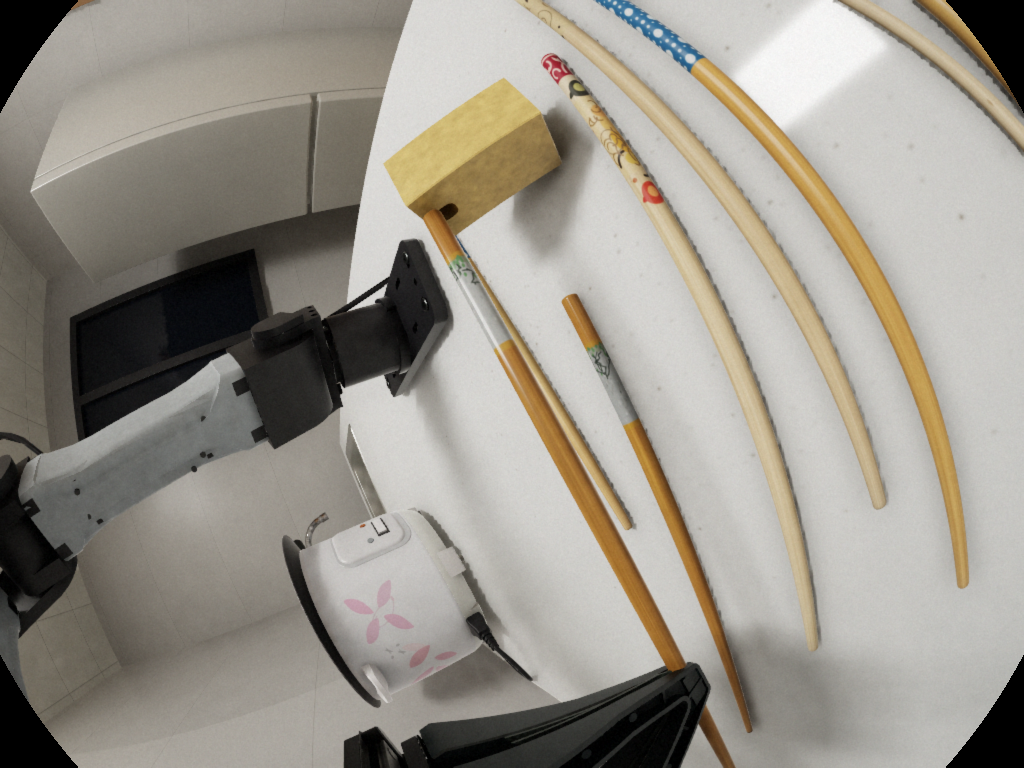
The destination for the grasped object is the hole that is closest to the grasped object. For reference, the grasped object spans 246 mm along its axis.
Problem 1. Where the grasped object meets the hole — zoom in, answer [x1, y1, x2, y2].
[380, 170, 480, 270]
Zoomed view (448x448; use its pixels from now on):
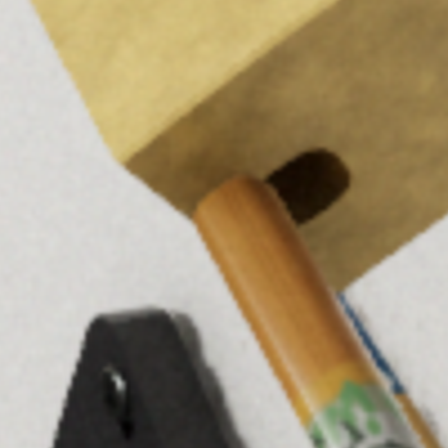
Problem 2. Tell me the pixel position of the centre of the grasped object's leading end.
(232, 204)
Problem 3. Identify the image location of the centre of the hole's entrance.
(302, 189)
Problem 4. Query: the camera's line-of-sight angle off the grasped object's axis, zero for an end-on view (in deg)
50
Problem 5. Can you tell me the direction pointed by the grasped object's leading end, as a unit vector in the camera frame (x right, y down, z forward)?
[-0.46, -0.86, 0.22]
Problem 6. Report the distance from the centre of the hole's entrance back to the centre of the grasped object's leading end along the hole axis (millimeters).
2.2
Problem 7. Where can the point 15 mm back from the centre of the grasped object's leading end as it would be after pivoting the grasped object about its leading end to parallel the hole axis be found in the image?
(307, 334)
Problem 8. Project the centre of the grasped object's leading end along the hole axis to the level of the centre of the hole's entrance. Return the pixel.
(222, 186)
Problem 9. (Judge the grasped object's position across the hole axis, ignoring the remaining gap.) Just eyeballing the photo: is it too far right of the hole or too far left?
It's too far left.
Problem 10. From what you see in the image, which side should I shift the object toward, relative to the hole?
The right
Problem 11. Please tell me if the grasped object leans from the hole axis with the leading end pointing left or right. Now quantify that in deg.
0 degrees
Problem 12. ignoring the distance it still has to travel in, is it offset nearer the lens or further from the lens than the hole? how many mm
nearer the lens, 5.5 mm
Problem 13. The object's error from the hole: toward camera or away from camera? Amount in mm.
Toward camera, 5.5 mm.
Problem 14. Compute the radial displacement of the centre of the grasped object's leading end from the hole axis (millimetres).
7.7
